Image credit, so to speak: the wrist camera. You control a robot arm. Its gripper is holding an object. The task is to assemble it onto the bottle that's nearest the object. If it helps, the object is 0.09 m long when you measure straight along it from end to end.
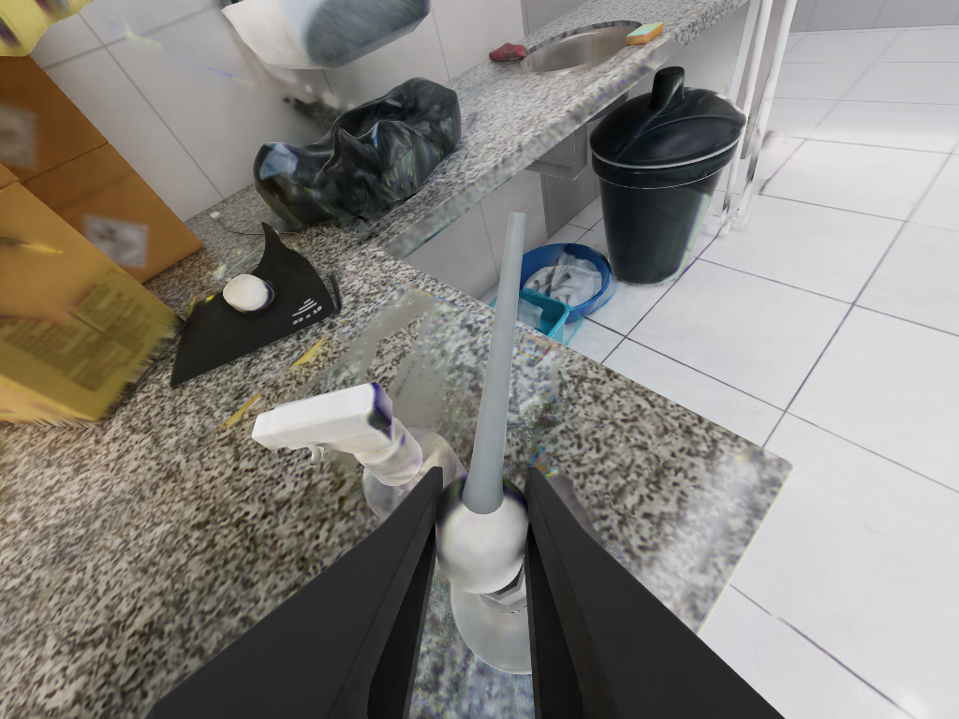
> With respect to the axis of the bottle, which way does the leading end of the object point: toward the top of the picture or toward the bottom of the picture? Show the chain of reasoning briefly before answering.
Leading end at (480, 548)
50 mm back along its center line: (487, 416)
If it were straight, that would be at (420, 485)
The difference has a component of 70.9 px toward the top of the picture
At about 4.49 px/mm, that's 70.9 / 4.49 = 15.8 mm
Its tail end leans asin(15.8 / 50) = 18° that way, so its leading end points toward the bottom of the picture
=> Down

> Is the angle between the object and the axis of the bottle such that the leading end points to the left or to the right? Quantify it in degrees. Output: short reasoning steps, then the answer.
Leading end at (480, 548)
50 mm back along its center line: (487, 416)
If it were straight, that would be at (420, 485)
The difference has a component of 58.2 px to the right
At about 4.72 px/mm, that's 58.2 / 4.72 = 12.3 mm
Its tail end leans asin(12.3 / 50) = 14° that way, so its leading end points to the left
=> Left, 14 deg

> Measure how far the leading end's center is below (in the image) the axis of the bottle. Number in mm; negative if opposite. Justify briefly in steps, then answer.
Leading end at (480, 548), bottle at (497, 565)
Gap along the axis ≈ 26.0 mm
Pushed straight on, it lands at (497, 566)
Its miss has a component of 1.2 px toward the bottom of the picture
Scale that way ≈ 3.27 px/mm
Offset = 1.2 / 3.27 = 0.4 mm
=> 0.4
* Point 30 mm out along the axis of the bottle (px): (477, 543)
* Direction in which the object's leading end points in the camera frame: [-0.03, 0.85, 0.53]
